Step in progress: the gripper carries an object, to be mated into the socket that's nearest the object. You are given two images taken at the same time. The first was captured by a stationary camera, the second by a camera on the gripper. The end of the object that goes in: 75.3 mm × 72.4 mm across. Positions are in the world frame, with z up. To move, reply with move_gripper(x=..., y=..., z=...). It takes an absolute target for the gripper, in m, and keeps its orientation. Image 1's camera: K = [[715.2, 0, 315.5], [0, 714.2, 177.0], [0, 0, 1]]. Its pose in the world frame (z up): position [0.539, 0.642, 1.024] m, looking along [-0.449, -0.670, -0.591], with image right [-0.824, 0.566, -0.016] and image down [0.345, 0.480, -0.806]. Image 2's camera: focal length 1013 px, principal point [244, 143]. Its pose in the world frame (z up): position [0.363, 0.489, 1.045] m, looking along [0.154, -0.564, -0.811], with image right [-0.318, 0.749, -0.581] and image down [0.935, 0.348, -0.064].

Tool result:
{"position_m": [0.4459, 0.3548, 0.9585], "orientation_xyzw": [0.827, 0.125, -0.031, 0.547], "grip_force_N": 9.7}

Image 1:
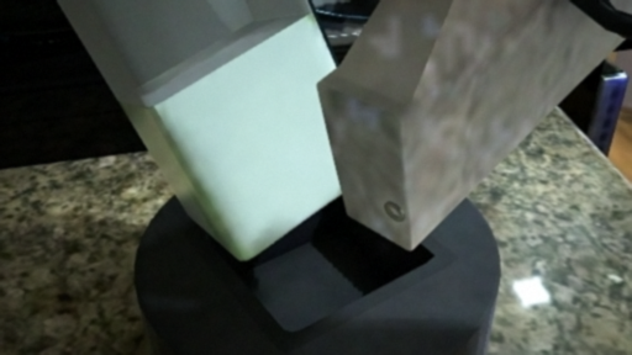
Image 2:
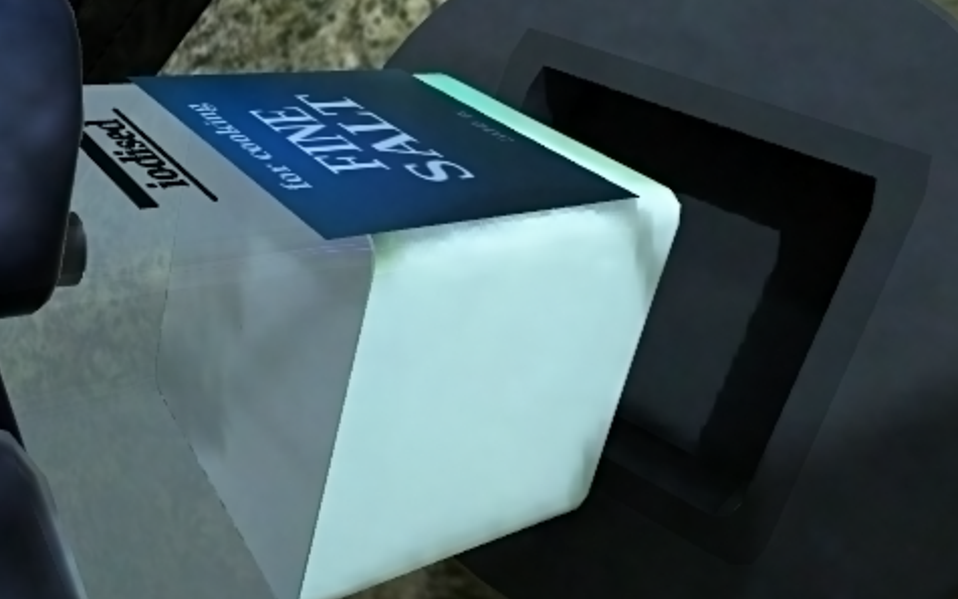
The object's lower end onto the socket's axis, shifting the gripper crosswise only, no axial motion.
move_gripper(x=0.4388, y=0.3738, z=0.9585)
